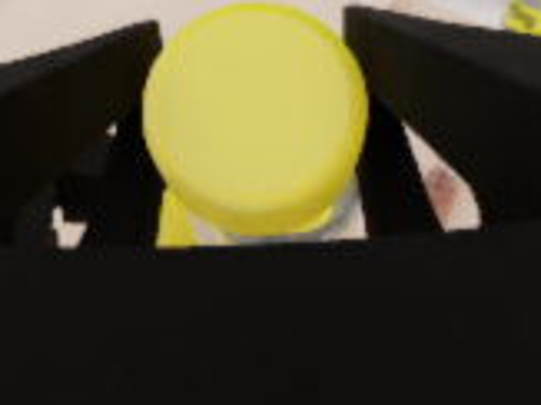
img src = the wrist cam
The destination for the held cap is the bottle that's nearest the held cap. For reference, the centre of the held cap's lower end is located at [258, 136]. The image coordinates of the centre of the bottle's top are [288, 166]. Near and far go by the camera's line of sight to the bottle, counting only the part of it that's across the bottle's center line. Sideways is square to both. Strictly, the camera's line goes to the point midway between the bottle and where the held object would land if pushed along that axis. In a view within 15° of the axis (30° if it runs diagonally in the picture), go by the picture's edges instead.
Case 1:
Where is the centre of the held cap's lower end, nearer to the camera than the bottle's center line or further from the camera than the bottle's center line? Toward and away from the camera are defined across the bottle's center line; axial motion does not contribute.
further

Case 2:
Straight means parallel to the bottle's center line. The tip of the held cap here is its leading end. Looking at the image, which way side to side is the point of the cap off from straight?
Right

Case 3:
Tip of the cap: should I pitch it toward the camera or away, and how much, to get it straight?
Toward, 9.9°

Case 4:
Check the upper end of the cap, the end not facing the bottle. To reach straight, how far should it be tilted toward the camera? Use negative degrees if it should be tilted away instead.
-9.9°

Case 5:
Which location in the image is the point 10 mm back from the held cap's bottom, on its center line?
[255, 117]

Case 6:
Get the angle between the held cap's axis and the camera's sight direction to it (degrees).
15.0 degrees

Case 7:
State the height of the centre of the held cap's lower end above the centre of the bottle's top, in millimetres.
4.4 mm

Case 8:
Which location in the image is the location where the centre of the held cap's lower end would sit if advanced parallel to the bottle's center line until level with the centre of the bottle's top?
[255, 146]

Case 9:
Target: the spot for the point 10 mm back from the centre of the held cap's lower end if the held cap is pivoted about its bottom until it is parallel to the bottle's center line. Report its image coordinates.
[266, 109]

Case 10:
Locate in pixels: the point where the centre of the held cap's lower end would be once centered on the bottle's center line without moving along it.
[293, 156]
